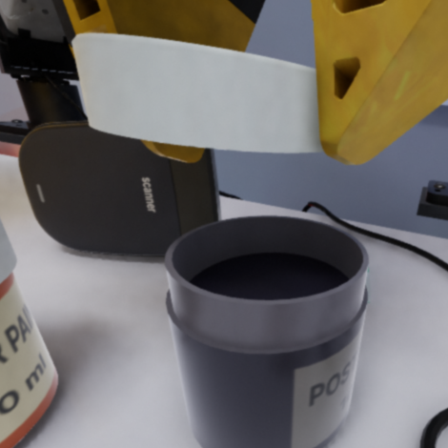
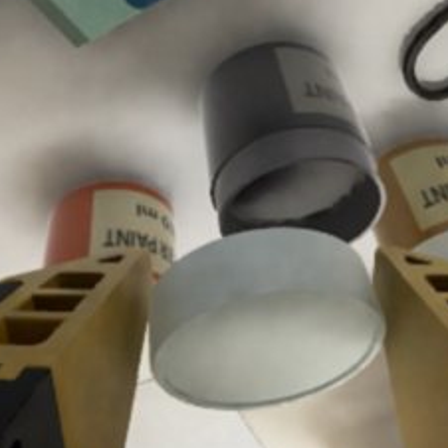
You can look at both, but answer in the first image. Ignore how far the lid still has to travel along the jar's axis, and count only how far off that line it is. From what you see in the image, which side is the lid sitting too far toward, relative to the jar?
The left
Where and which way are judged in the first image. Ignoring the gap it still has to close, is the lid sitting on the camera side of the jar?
No
